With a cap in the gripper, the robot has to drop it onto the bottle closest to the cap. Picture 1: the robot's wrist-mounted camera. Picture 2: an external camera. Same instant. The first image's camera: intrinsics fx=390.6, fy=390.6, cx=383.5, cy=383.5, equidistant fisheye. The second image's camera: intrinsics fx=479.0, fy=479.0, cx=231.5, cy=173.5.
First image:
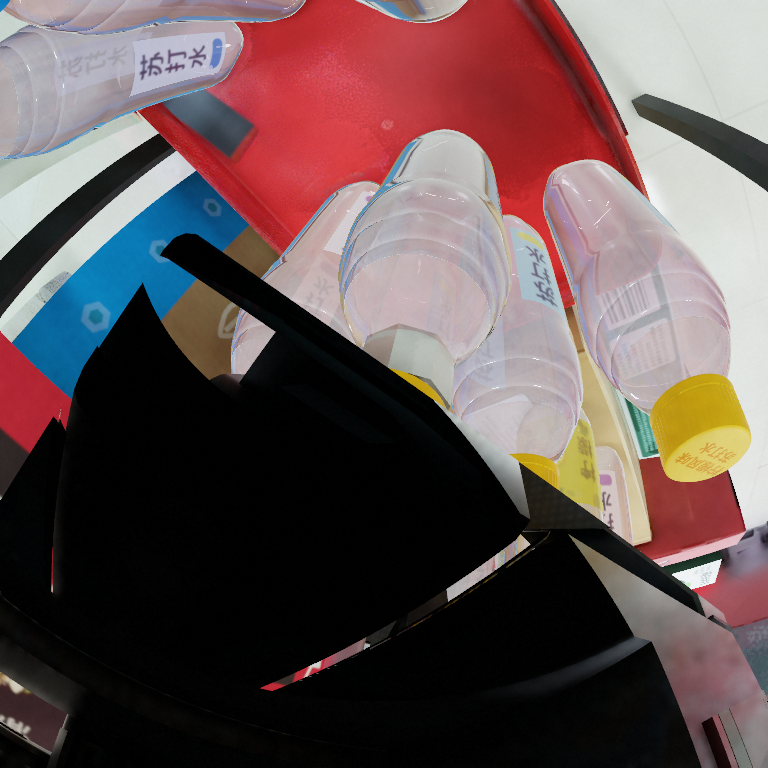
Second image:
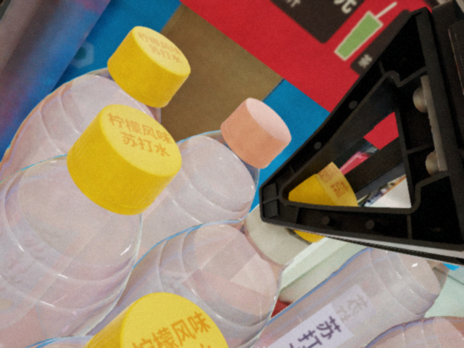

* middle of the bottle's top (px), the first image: (397, 405)
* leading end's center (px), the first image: (384, 416)
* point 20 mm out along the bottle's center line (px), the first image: (382, 476)
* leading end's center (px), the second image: (296, 207)
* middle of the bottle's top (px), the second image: (293, 217)
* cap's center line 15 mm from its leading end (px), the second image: (326, 186)
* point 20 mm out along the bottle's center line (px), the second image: (331, 185)
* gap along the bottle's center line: 2.3 mm
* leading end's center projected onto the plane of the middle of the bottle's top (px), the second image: (292, 211)
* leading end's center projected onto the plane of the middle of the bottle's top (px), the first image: (386, 409)

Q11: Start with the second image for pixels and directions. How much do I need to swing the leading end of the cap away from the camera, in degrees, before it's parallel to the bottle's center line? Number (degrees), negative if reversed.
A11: 1

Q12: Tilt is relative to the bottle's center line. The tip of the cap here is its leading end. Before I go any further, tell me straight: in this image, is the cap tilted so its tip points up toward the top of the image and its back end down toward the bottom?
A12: Yes

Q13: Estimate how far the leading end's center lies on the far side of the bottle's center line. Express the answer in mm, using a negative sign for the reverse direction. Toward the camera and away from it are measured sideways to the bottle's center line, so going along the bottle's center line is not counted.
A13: 2.6

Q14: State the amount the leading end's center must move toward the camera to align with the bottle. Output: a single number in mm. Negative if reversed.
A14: 2.6

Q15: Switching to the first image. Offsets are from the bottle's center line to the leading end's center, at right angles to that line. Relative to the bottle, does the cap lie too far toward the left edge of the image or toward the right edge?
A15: It lies too far toward the left edge.
